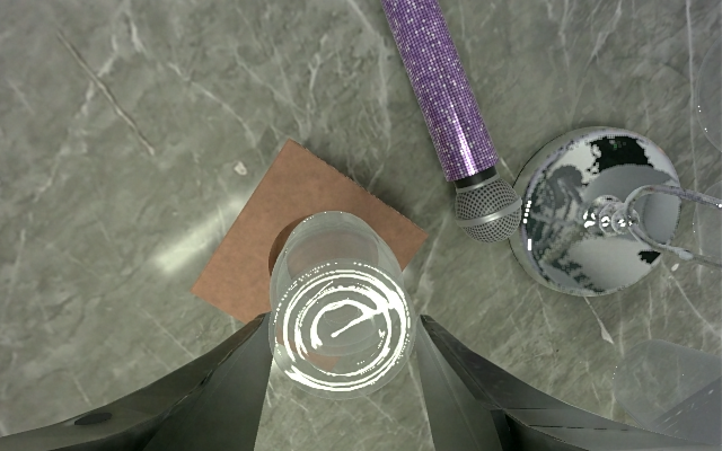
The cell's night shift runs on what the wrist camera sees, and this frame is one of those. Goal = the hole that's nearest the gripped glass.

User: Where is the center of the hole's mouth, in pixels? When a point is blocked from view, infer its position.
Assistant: (321, 265)
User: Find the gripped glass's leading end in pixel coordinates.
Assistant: (333, 259)
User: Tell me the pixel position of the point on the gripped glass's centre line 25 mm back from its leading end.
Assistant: (334, 269)
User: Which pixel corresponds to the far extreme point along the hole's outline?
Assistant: (318, 313)
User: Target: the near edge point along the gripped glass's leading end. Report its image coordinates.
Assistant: (336, 210)
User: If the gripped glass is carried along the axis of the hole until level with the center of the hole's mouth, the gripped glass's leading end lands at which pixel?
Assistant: (333, 258)
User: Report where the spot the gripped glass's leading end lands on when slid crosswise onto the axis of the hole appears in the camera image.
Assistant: (321, 265)
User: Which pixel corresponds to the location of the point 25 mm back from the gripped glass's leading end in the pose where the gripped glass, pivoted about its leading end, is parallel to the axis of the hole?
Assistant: (333, 270)
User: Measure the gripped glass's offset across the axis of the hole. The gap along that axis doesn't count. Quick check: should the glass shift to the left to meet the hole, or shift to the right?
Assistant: It should shift to the left.
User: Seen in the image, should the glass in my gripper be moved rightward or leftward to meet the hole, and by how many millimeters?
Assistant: Leftward, 8 mm
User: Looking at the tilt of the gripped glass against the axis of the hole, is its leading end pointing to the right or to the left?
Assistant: left
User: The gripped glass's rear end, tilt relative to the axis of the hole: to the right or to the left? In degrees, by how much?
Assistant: right, 2°
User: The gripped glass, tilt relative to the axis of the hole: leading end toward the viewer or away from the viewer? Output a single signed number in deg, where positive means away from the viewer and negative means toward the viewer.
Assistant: 2
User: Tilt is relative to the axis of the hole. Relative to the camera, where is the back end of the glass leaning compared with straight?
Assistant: Toward the camera
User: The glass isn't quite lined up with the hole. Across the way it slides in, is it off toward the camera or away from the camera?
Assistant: toward
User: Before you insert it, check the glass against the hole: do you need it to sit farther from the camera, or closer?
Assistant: Farther
